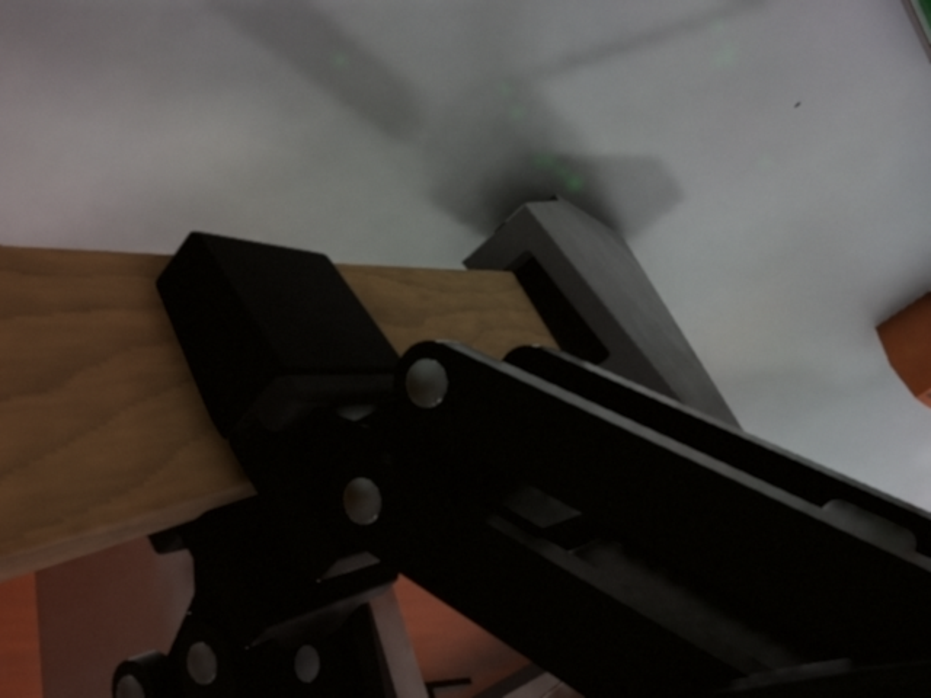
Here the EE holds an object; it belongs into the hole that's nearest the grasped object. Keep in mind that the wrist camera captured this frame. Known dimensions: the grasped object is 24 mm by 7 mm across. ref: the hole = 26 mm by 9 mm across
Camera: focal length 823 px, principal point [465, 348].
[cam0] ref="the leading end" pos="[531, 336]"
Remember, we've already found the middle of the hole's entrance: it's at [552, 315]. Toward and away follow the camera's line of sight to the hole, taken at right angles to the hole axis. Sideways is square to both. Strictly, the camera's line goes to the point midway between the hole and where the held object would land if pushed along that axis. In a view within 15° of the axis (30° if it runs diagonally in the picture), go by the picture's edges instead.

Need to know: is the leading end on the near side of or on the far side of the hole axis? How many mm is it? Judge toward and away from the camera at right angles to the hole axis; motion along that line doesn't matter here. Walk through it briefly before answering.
Leading end at [531, 336], hole at [552, 315]
Gap along the axis ≈ 12.1 mm
Pushed straight in, it lands at [552, 326]
Its miss has a component of 4.1 px to the far side
Scale that way ≈ 4.9 px/mm
Offset = 4.1 / 4.9 = 0.8 mm
=> 0.8 mm to the far side

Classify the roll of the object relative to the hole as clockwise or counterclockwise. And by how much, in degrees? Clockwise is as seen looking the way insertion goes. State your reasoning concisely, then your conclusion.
Across its leading end, its midline runs from [497, 281] to [566, 393]
Matched to the hole, that would run from [494, 283] to [569, 391]
So it's rolled about 4° clockwise
=> 4° clockwise

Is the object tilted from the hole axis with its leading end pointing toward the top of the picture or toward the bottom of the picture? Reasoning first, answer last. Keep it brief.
Leading end at [531, 336]
50 mm back along its center line: [377, 355]
If it were straight, that would be at [394, 403]
The difference has a component of 50.4 px toward the top of the picture
At about 7.97 px/mm, that's 50.4 / 7.97 = 6.3 mm
Its rear end leans asin(6.3 / 50) = 7° that way, so its leading end points toward the bottom of the picture
=> Down

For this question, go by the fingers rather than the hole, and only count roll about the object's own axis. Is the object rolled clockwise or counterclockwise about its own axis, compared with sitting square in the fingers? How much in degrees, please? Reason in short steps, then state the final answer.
Across its leading end, its midline runs from [497, 281] to [566, 393]
Square in the fingers, that would run from [489, 288] to [574, 386]
So it's rolled about 10° clockwise
=> 10° clockwise
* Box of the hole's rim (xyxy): [494, 247, 612, 382]
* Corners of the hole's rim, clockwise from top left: [494, 277], [527, 247], [612, 355], [576, 382]
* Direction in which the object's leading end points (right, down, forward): [0.46, -0.06, 0.89]
